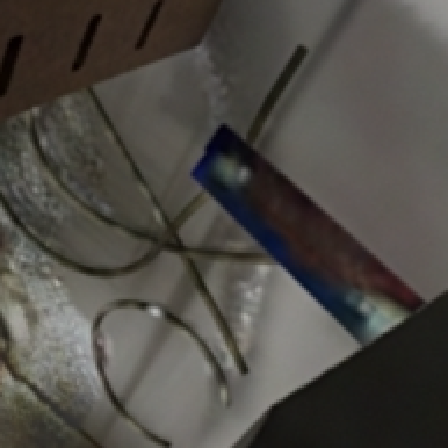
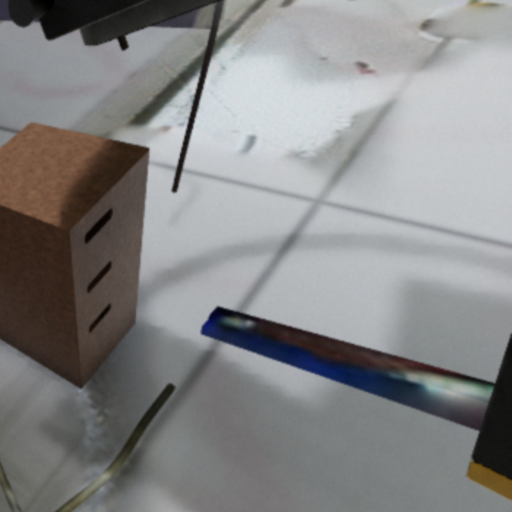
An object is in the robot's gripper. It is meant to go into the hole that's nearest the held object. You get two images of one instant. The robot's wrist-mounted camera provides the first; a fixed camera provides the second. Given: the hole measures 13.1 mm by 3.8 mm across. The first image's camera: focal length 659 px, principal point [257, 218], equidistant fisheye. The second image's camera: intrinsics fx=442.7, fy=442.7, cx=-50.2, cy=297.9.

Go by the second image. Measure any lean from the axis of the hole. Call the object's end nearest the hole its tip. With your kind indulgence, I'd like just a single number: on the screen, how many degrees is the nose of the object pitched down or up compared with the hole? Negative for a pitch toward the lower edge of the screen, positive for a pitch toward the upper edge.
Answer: -6.3°
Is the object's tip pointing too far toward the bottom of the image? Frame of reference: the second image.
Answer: Yes
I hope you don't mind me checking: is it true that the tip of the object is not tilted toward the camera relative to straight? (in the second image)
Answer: Yes
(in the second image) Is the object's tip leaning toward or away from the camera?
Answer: It's leaning away from the camera.
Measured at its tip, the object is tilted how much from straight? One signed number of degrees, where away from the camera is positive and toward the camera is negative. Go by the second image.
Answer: +7.2°
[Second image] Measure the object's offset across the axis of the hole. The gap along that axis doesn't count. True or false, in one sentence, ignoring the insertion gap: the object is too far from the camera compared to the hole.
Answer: False, it is not too far from the camera.
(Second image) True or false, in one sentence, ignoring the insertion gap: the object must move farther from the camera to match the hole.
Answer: True, it must move farther from the camera.
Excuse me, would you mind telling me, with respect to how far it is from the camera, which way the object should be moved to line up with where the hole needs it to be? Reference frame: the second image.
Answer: Farther from the camera
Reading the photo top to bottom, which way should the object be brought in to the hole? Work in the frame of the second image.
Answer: Toward the bottom
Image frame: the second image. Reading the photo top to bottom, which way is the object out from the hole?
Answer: Toward the top
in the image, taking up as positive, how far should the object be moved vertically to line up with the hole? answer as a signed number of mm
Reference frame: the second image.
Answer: -1.0 mm
